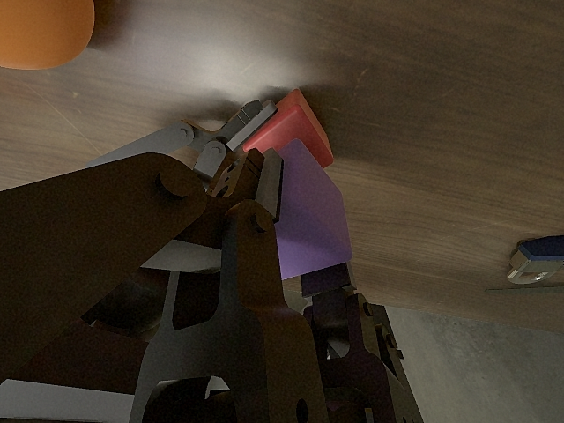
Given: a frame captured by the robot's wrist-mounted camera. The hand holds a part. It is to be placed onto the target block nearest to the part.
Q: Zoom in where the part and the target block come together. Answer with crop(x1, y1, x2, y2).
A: crop(180, 60, 400, 280)
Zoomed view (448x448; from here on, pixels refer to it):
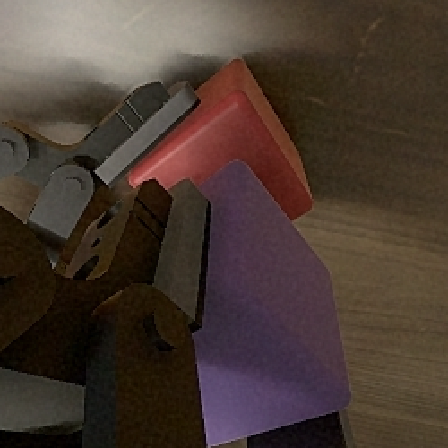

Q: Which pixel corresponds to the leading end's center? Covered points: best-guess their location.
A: (223, 257)

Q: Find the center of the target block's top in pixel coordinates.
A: (222, 195)

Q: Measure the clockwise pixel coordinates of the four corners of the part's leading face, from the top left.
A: (116, 243), (239, 152), (331, 271), (213, 328)

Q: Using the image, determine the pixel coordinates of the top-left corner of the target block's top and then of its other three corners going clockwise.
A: (126, 182), (239, 90), (316, 208), (209, 271)

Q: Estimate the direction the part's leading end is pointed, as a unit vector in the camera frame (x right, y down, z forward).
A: [0.09, -0.71, 0.69]

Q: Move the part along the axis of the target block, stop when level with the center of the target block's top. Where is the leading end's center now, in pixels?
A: (225, 215)

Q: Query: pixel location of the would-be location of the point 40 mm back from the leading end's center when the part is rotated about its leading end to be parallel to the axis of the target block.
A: (220, 378)

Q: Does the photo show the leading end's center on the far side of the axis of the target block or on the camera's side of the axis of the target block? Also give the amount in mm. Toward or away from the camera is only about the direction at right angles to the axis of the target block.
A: far side, 6.4 mm

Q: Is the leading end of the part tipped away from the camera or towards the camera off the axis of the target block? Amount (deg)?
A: towards, 4 degrees

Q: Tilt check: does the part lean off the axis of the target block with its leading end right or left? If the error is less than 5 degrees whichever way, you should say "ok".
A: ok

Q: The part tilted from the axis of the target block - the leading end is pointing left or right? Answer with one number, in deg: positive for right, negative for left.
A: 3

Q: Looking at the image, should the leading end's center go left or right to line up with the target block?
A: left

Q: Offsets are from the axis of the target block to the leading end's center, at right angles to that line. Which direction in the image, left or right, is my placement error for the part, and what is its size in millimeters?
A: Right, 1.1 mm

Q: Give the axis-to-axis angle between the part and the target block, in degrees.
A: 4 degrees
